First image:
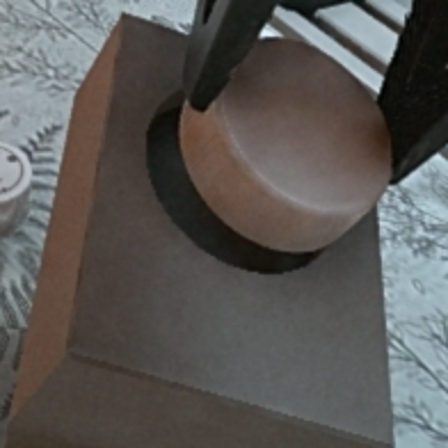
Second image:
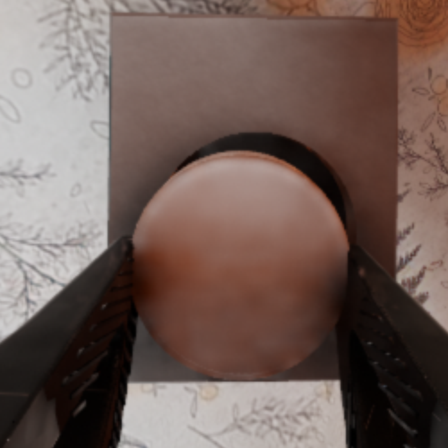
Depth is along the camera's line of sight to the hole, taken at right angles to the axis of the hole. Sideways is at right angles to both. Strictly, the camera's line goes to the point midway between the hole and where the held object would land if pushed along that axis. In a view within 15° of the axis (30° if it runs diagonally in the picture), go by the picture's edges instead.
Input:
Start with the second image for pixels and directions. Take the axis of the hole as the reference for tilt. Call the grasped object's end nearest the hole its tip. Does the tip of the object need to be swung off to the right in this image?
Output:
No.
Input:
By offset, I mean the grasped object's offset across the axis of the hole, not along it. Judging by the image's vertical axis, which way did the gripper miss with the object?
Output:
Down
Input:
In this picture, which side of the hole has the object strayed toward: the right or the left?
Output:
It has strayed toward the left.
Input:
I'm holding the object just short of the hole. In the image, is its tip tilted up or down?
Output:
Down
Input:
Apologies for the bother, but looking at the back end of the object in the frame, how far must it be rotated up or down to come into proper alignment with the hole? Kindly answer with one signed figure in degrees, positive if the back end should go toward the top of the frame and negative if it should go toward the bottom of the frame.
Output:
-2.4°
